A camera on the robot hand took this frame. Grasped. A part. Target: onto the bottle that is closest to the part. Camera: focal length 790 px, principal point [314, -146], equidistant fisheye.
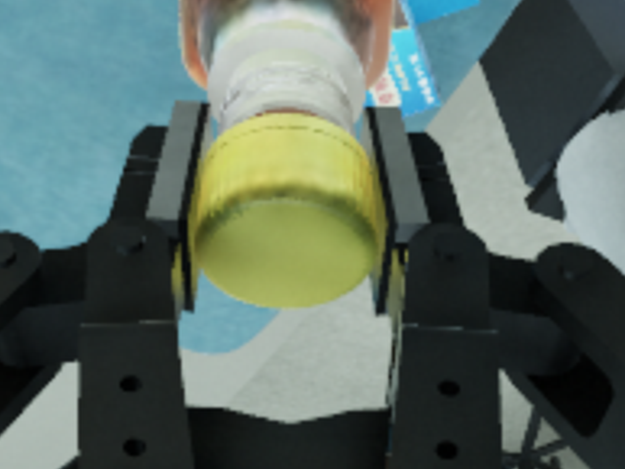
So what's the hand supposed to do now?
It's lined up and straight, so slide it straight on.
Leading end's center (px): [286, 174]
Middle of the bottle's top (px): [286, 152]
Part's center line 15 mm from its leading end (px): [286, 233]
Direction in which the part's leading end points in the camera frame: [-0.03, -0.35, 0.94]
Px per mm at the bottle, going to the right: 5.2
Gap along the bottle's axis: 0.65 cm
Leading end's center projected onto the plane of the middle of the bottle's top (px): [286, 152]
